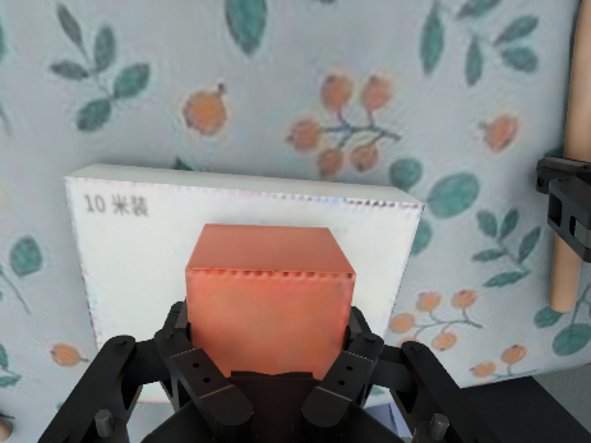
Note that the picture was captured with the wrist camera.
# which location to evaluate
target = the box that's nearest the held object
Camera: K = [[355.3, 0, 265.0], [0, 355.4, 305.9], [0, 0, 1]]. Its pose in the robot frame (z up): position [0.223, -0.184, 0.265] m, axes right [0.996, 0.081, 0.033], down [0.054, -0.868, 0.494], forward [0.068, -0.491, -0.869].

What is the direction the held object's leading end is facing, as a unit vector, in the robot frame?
[0.01, -0.01, -1.00]

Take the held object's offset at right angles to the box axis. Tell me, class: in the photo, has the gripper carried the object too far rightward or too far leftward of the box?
It has carried it too far rightward.

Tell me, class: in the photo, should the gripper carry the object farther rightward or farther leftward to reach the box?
It should carry it farther leftward.

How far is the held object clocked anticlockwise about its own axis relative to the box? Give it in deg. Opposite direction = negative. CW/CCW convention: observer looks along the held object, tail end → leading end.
2

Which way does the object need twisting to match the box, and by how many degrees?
Clockwise, 2°

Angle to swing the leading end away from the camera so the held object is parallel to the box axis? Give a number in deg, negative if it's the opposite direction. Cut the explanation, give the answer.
0

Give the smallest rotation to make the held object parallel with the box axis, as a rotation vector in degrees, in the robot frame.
[0, 0, 0]

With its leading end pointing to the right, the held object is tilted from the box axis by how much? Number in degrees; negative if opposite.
0

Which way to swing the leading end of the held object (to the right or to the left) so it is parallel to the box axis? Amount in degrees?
0°

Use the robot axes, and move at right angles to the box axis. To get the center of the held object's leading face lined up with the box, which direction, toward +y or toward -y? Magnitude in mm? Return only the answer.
-y, 30.6 mm

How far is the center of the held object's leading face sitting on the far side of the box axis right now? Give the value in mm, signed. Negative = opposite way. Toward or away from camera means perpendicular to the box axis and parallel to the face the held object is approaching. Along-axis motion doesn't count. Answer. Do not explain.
-29.7

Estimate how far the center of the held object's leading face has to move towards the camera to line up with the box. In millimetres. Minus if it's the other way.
-29.7

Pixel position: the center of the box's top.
(242, 317)

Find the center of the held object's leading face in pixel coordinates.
(264, 278)

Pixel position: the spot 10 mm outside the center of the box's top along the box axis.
(242, 325)

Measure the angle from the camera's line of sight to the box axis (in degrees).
31°

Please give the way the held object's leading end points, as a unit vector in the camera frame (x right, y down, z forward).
[-0.03, -0.49, 0.87]

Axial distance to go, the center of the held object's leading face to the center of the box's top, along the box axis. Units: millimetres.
1.0 mm

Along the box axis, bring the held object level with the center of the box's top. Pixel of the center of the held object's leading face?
(264, 277)

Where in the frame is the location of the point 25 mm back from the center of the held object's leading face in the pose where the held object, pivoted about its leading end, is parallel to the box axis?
(266, 296)
